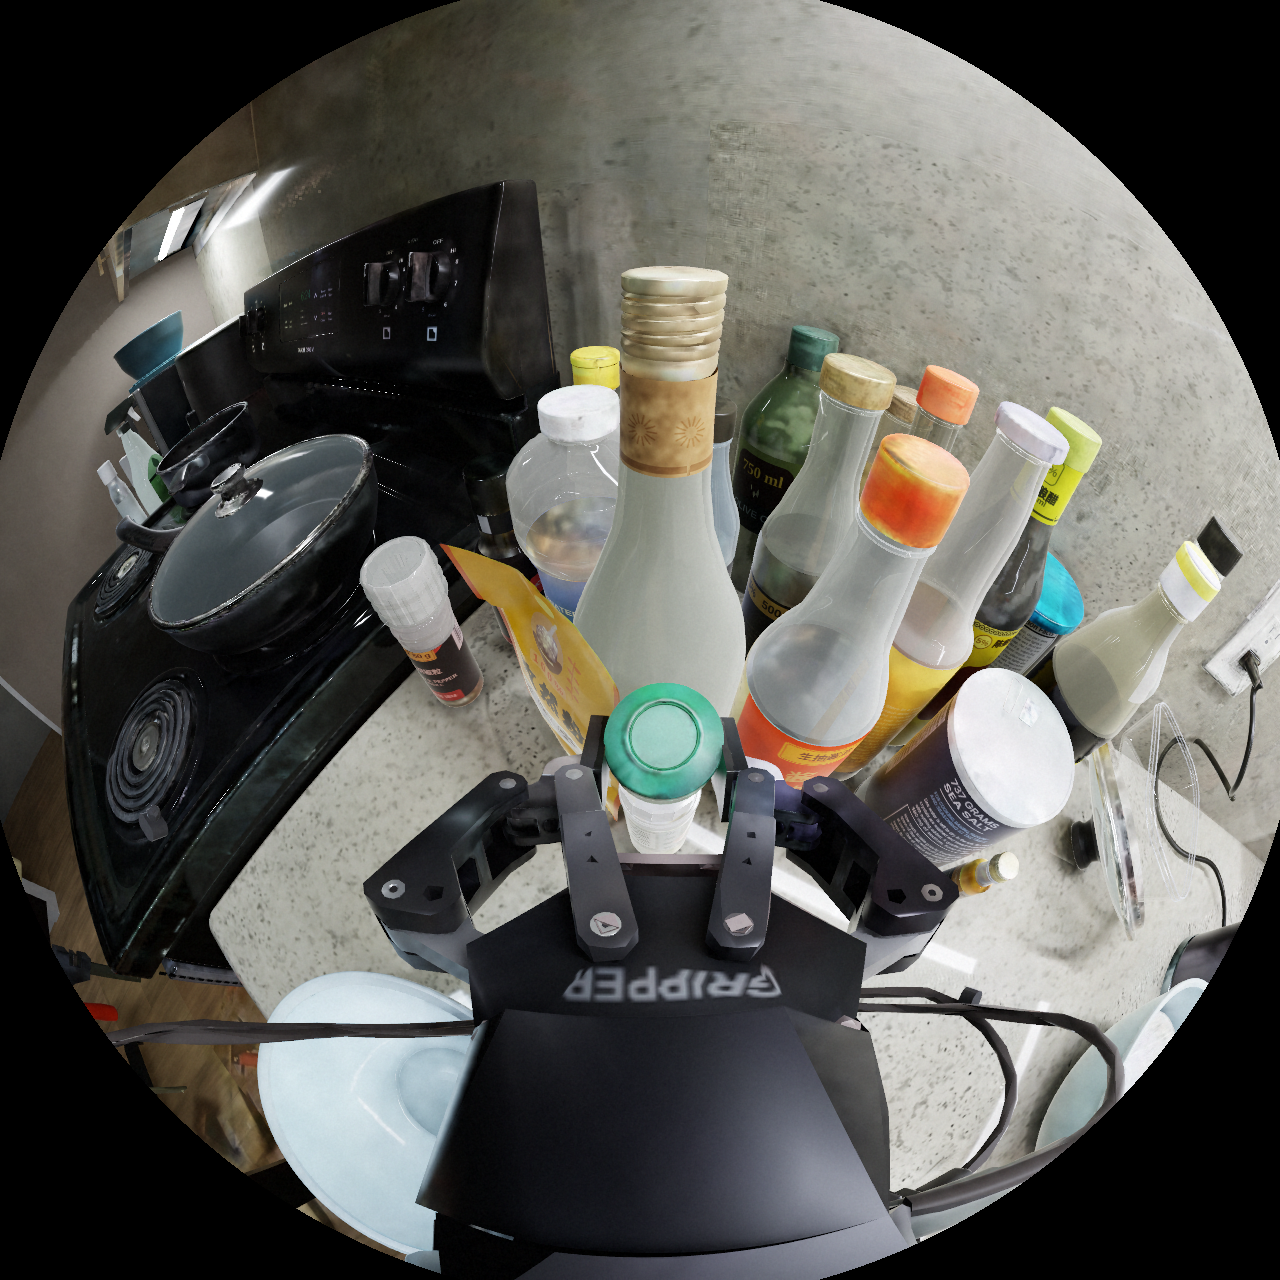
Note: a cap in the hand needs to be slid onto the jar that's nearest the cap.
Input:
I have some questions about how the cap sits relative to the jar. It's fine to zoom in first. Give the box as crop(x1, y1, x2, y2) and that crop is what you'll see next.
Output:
crop(560, 670, 760, 870)
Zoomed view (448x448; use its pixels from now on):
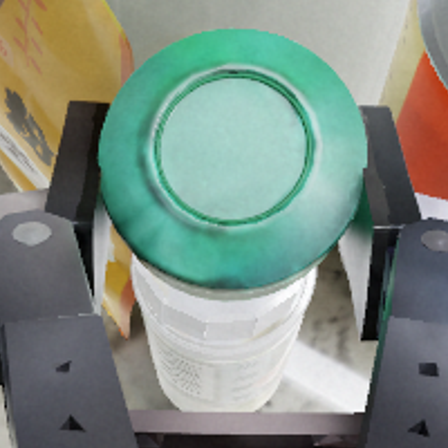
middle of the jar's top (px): [224, 234]
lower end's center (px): [232, 180]
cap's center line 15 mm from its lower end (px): [237, 153]
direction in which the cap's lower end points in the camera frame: [0.00, 0.49, 0.87]
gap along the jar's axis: 31.6 mm
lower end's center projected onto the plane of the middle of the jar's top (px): [225, 243]
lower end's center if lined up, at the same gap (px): [231, 170]
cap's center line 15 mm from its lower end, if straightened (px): [237, 142]
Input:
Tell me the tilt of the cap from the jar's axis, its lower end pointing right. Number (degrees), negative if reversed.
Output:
-1
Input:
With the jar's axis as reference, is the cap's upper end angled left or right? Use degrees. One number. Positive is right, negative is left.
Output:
1
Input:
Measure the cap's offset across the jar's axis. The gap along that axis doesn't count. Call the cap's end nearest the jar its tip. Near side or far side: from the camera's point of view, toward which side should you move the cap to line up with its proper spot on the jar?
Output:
Far side
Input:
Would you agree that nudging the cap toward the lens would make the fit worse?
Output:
Yes
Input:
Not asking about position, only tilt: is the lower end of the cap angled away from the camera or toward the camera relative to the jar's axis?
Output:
away
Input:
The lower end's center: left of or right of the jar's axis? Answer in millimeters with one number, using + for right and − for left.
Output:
0.5
